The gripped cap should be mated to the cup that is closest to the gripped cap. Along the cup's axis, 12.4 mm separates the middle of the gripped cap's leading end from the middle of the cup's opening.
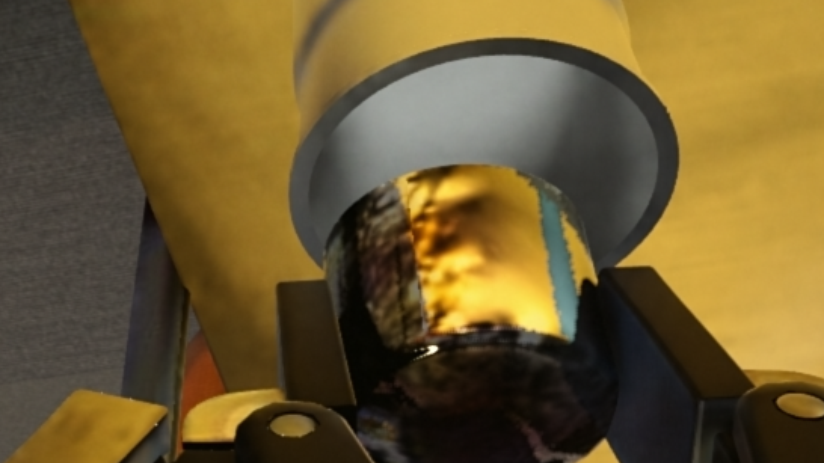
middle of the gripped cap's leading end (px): (451, 252)
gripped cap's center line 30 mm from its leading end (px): (474, 422)
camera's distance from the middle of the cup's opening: 19.5 cm
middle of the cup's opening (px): (478, 188)
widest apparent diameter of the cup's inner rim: 352 px
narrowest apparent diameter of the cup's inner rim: 244 px
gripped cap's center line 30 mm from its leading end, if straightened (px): (476, 419)
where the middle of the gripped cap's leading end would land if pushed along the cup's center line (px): (443, 193)
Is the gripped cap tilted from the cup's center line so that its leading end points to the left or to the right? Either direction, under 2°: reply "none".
none
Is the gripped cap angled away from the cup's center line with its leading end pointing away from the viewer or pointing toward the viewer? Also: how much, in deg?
toward, 1°
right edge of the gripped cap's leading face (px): (584, 232)
